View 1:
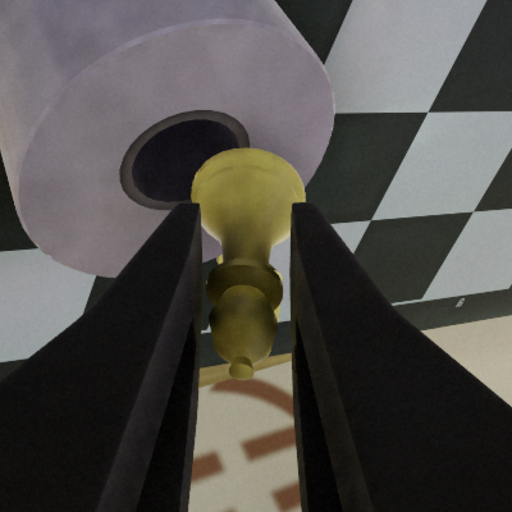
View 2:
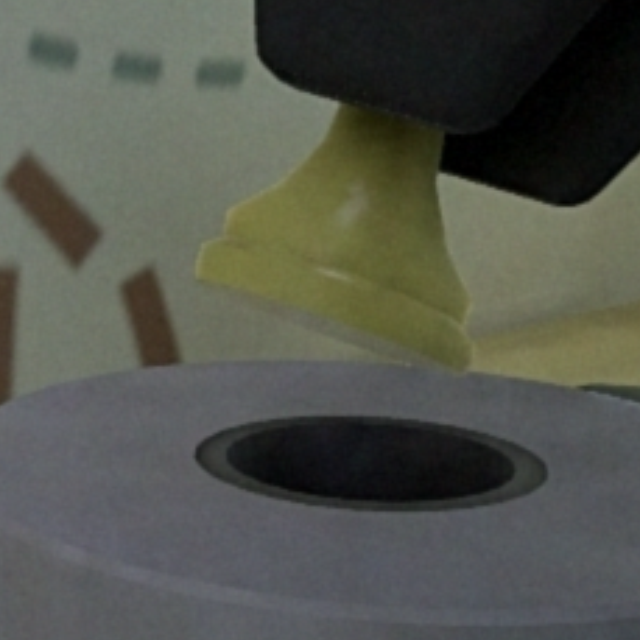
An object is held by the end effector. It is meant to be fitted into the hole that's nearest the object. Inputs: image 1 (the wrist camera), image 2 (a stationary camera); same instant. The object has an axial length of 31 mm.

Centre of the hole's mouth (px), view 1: (186, 161)
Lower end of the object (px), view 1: (248, 190)
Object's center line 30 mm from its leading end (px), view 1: (247, 359)
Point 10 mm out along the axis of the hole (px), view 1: (209, 207)
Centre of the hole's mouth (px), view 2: (369, 459)
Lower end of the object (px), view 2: (327, 327)
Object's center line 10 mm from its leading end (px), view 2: (383, 167)
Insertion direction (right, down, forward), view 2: [-0.01, 0.99, 0.14]
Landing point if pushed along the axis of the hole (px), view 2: (321, 484)
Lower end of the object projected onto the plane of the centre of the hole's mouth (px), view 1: (225, 148)

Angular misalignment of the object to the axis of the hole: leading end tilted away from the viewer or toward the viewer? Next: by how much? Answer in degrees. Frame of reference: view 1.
Away, 14.2°

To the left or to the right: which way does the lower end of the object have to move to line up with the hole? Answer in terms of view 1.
Left

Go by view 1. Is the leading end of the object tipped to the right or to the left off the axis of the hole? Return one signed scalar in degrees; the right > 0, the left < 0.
19.3

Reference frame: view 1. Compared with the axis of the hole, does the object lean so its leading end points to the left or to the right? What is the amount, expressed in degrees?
Right, 19.3°
